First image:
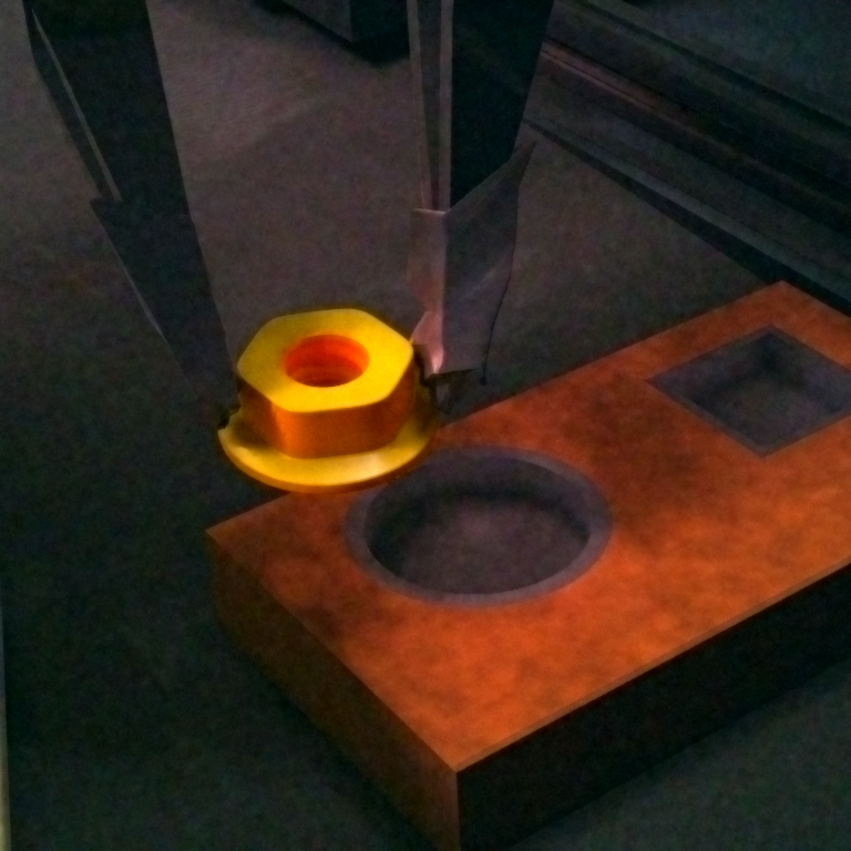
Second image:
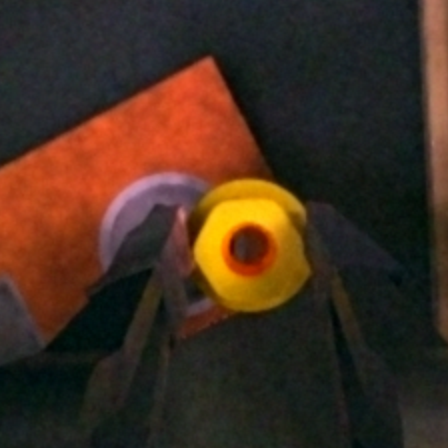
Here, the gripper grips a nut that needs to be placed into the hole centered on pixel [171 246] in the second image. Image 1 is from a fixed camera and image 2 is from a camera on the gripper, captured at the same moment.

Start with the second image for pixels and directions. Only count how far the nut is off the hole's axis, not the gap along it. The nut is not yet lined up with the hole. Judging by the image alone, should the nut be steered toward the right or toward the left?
Toward the left
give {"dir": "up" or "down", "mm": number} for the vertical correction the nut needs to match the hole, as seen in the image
{"dir": "down", "mm": 5.8}
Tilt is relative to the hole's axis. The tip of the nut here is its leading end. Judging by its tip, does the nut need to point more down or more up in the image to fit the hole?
up
